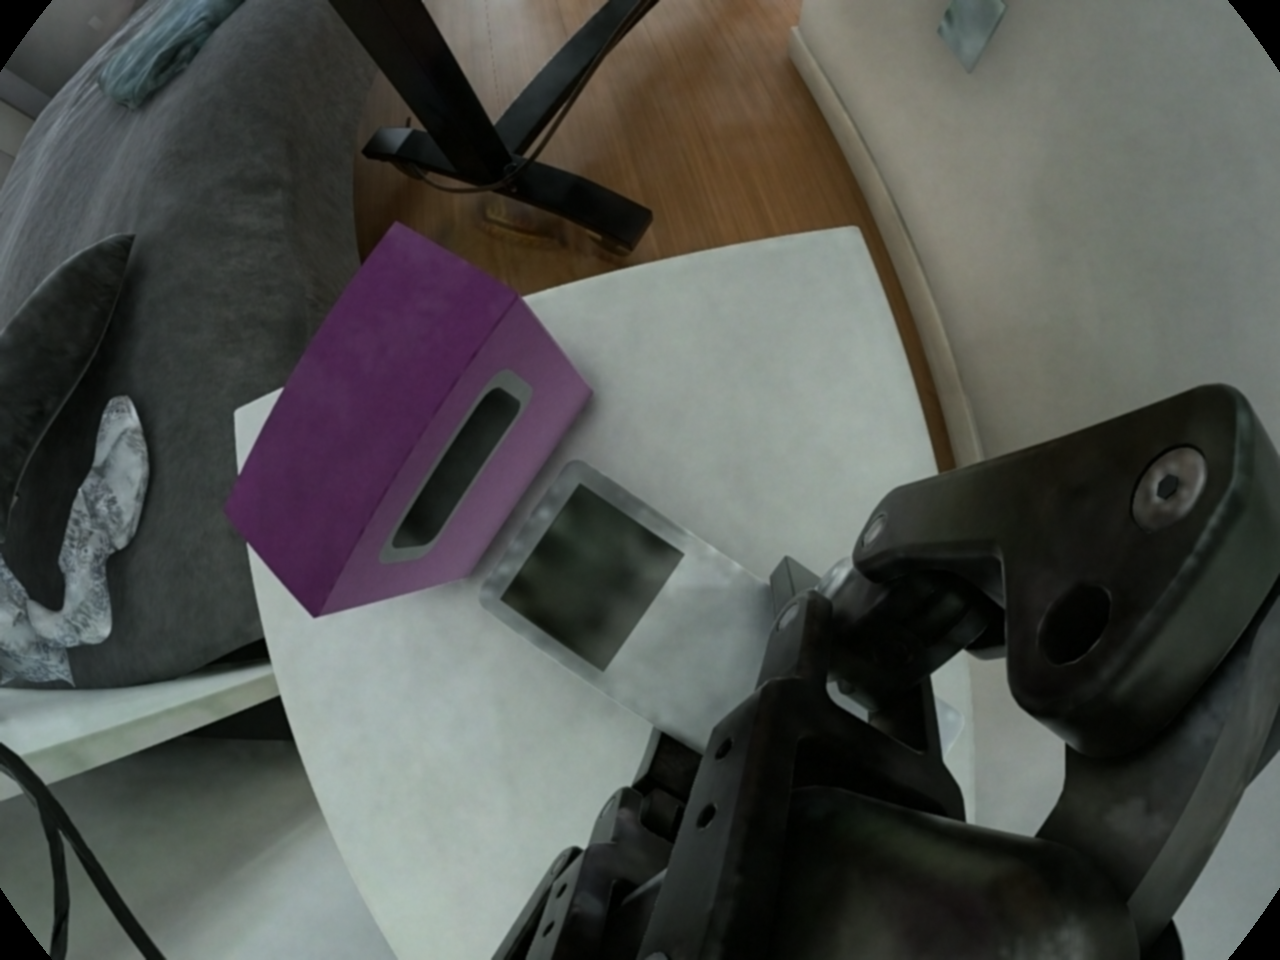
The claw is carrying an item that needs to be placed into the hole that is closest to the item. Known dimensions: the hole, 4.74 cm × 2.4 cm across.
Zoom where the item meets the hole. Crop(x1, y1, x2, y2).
crop(320, 310, 860, 850)
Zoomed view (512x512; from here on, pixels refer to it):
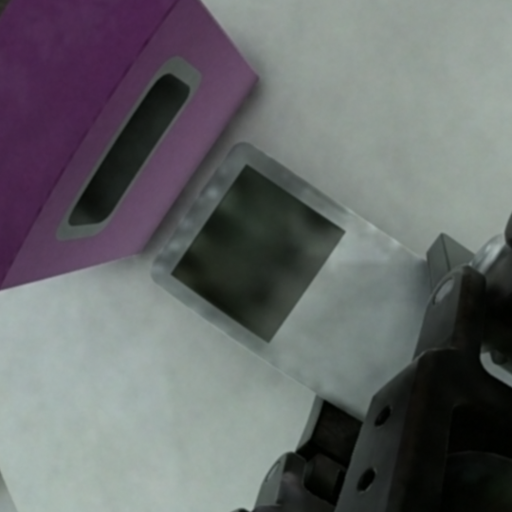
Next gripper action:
Roll the item 7.0° counterclockwise, as seen from its tail end. Then push it straight in.
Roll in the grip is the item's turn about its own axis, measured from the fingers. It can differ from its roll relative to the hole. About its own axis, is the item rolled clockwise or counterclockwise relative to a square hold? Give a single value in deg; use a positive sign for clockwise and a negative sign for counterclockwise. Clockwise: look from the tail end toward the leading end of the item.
20.5
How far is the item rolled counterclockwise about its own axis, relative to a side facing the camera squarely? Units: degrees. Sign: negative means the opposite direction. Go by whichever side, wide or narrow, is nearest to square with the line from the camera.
4.4
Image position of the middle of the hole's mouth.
[130, 153]
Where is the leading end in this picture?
[195, 207]
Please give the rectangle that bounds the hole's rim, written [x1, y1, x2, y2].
[62, 68, 194, 227]
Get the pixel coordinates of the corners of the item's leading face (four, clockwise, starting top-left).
[236, 136], [244, 148], [161, 268], [142, 272]
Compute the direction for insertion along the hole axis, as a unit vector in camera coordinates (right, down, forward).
[-0.81, -0.57, 0.11]
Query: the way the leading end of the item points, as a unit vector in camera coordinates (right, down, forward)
[-0.83, -0.56, 0.09]
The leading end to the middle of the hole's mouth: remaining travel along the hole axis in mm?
23.2 mm
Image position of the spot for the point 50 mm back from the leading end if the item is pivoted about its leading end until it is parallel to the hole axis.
[357, 324]
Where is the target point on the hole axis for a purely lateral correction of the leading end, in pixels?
[196, 206]
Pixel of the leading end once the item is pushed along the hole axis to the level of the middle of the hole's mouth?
[129, 154]
